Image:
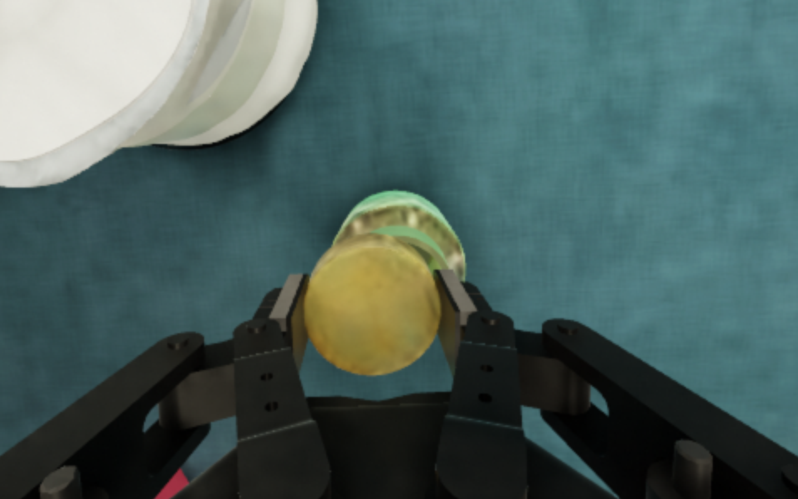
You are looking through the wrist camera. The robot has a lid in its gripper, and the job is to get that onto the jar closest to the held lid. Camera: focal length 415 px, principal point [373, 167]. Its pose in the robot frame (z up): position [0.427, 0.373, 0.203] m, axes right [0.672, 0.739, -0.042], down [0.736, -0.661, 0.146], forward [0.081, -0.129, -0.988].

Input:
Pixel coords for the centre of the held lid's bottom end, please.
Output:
[371, 293]
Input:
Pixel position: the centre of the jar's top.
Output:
[397, 288]
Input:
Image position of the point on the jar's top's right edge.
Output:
[453, 291]
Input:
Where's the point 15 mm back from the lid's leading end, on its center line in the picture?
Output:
[372, 313]
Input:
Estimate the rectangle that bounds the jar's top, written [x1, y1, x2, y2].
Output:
[341, 235, 453, 340]
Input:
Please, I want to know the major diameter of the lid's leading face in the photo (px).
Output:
126 px
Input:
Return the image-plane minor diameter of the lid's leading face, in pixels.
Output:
118 px
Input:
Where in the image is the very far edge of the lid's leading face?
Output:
[369, 351]
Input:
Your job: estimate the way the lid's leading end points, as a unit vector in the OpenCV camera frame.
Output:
[-0.02, -0.15, 0.99]
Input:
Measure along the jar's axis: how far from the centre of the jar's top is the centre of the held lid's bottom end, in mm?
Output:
3.1 mm
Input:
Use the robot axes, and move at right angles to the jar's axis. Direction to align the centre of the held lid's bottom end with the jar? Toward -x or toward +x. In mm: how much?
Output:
+x, 5.9 mm
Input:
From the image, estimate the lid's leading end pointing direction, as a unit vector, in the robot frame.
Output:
[-0.04, -0.04, -1.00]
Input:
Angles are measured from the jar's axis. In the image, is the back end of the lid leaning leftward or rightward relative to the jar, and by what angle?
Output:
Rightward, 4°
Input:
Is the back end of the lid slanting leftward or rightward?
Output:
It slants rightward.
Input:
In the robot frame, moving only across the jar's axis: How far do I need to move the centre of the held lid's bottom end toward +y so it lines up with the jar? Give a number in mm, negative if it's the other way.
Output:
7.5
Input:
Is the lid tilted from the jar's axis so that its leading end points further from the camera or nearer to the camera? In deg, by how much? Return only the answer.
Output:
0°
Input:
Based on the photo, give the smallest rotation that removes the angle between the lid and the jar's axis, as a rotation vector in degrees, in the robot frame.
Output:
[2, -3, 0]
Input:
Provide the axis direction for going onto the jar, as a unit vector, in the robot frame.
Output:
[0.00, 0.00, -1.00]
